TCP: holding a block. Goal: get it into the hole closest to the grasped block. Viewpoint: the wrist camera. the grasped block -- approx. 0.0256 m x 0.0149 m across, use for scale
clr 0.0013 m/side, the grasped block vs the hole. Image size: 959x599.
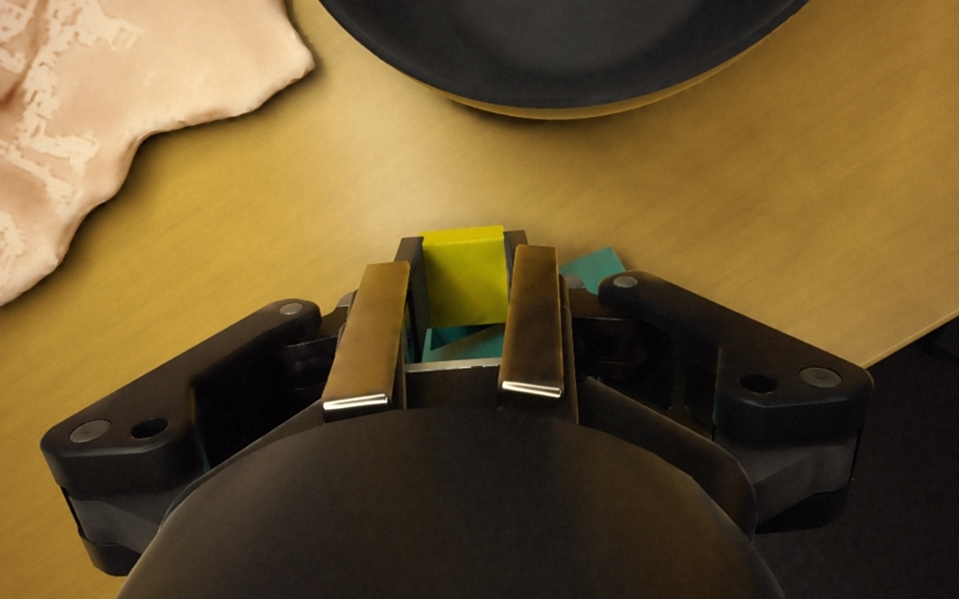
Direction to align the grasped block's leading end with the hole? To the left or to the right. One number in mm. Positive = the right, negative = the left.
-0.3
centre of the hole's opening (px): (470, 321)
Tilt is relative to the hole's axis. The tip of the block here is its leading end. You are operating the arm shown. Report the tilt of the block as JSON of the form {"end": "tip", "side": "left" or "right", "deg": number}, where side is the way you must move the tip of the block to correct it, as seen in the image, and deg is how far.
{"end": "tip", "side": "right", "deg": 20.2}
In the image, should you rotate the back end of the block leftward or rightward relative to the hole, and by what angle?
Leftward, 20.2°
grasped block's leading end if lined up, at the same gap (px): (460, 303)
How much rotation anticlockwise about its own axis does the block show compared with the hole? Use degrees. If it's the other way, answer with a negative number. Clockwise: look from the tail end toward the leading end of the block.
0.9
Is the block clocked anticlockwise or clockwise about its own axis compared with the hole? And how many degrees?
0.9° anticlockwise
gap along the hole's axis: 7.4 mm
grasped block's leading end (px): (468, 316)
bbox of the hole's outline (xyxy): [430, 293, 511, 351]
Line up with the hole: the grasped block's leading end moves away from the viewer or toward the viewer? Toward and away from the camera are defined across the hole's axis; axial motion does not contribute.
away
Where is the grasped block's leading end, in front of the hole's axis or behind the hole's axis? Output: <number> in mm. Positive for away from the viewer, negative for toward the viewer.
-11.6
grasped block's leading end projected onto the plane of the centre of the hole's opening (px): (478, 335)
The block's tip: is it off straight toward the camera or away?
Toward, by 2.3°.
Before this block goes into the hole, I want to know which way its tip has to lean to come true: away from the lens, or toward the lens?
Away from the lens
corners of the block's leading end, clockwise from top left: (428, 311), (508, 304), (512, 322), (425, 329)
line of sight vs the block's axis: 68.0°
